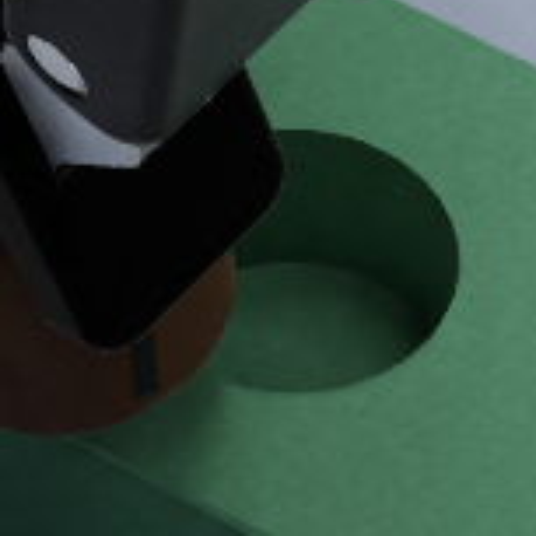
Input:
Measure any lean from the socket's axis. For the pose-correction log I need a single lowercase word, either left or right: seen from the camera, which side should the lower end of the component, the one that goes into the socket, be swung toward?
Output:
left

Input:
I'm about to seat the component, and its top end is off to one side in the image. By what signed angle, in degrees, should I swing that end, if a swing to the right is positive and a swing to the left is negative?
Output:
15°

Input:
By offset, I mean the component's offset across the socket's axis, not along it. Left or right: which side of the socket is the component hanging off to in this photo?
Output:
left

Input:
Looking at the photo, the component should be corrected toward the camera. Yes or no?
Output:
No

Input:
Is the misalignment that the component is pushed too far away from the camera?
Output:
No

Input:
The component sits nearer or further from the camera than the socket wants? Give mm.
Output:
Nearer, 10.2 mm.

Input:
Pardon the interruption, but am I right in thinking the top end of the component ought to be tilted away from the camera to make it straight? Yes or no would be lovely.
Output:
No

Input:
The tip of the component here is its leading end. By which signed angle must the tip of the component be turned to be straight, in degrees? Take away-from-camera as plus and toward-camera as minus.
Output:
+5°

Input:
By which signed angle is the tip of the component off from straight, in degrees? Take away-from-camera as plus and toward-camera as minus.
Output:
-5°
